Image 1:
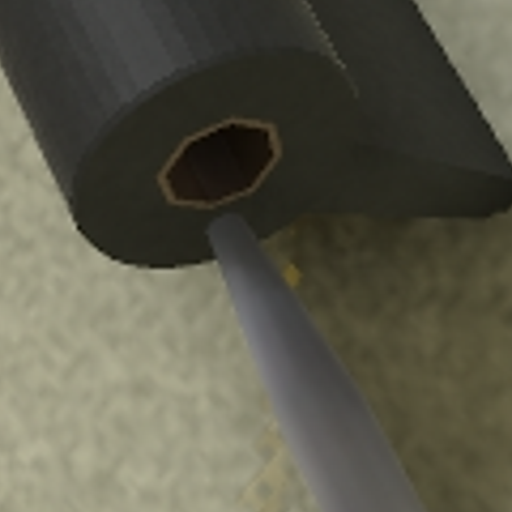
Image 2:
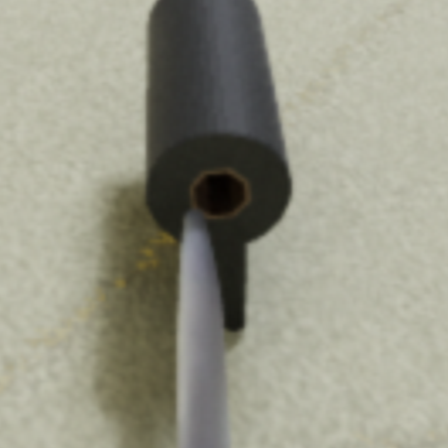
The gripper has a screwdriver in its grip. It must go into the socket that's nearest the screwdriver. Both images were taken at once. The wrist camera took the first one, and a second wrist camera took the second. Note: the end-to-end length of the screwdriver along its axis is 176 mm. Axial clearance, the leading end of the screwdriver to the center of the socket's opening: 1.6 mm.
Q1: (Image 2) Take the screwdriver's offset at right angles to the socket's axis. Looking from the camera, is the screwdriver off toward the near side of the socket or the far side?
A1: Far side
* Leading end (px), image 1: [222, 222]
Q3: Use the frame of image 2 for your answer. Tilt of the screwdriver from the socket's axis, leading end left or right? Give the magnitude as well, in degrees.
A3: 1° right
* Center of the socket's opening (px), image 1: [220, 165]
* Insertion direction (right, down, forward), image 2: [0.05, -0.52, 0.85]
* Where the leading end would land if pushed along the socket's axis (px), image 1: [214, 206]
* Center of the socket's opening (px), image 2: [219, 194]
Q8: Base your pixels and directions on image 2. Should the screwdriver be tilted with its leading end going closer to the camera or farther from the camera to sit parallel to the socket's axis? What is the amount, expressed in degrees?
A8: 0°
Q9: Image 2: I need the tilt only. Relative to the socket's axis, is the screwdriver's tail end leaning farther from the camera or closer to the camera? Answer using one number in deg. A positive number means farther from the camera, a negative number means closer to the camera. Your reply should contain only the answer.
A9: 0
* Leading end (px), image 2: [194, 214]
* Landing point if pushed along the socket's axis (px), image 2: [194, 207]
